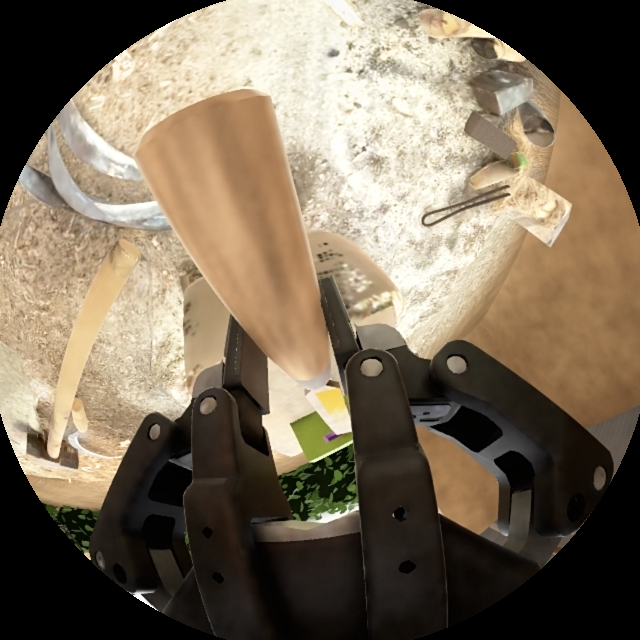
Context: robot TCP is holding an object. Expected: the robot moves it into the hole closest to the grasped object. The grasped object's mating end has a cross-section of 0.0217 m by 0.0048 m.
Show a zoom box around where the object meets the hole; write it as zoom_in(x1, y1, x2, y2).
zoom_in(290, 370, 390, 470)
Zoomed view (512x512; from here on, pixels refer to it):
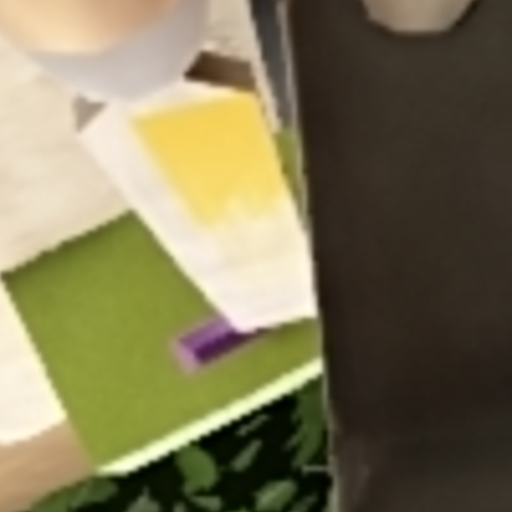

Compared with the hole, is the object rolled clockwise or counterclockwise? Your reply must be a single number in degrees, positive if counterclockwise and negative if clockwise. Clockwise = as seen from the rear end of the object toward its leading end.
-16

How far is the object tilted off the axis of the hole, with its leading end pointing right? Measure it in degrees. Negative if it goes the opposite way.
1

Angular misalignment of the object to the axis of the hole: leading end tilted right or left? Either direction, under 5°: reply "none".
none

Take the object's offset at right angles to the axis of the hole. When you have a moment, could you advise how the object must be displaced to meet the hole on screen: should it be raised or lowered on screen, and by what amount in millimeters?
Lowered, 3.7 mm

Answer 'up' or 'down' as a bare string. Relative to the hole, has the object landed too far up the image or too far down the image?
up

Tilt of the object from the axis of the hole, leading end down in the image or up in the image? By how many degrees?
1° down

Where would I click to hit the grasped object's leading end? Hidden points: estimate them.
[279, 314]

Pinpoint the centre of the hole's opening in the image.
[230, 331]

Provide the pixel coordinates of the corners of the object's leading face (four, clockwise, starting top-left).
[236, 314], [318, 295], [323, 313], [240, 332]

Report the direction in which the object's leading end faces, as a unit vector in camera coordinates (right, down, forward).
[0.18, 0.59, 0.79]

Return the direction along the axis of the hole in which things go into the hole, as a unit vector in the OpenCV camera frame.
[0.16, 0.57, 0.80]

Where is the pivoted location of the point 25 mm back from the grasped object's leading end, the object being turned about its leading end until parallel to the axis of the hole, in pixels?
[273, 300]

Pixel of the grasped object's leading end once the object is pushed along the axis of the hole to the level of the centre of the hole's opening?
[279, 314]
